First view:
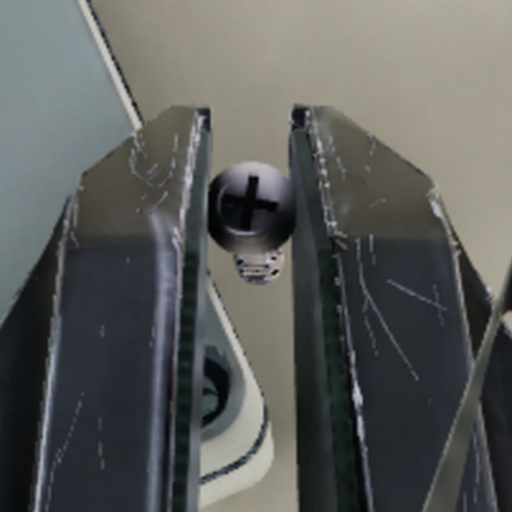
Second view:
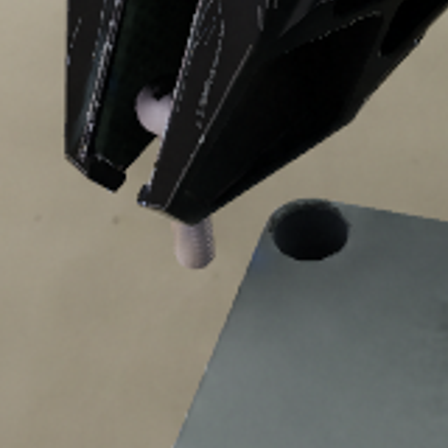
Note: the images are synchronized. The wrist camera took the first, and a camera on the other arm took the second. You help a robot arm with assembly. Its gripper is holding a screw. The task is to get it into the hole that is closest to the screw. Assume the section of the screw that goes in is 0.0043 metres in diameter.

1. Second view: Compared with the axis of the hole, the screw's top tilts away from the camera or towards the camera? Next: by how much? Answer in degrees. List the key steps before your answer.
If it were straight, the screw would be seen about 42° from end-on
It's seen about 43° from end-on
Its top leans 43 - 42 = 1° away from the camera, so its bottom points towards the camera
Answer: 1° away
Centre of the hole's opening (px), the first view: (183, 384)
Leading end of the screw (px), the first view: (259, 264)
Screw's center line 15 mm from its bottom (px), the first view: (253, 228)
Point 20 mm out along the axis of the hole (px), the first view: (159, 351)
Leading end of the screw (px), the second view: (196, 258)
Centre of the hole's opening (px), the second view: (310, 231)
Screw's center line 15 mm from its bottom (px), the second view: (181, 155)
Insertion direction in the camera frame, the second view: [0.04, 0.64, 0.77]
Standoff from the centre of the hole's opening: 0.5 mm
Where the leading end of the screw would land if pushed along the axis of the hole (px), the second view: (196, 261)
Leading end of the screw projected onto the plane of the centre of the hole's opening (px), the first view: (260, 265)
